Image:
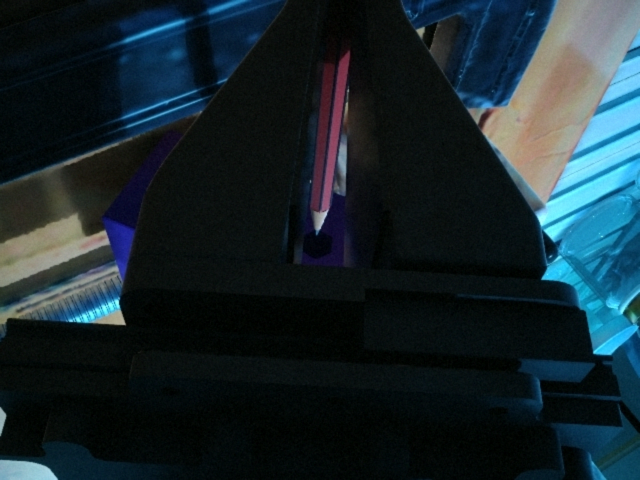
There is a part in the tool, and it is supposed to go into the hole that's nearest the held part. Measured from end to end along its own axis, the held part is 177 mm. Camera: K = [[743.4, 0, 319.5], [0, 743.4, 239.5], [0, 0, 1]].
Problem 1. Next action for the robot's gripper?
Swing the part's rear end 7° farther from the camera, pivoting on its leading end. Then slide it straight in.
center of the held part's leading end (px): x=316, y=234
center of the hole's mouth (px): x=316, y=244
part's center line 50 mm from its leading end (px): x=326, y=145
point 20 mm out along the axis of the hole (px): x=320, y=207
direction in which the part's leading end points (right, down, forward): [-0.06, 0.45, 0.89]
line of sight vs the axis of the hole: 34°
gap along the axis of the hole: 6.6 mm
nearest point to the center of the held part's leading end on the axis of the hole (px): x=318, y=232
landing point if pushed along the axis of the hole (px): x=315, y=246
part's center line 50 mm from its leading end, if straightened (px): x=325, y=127
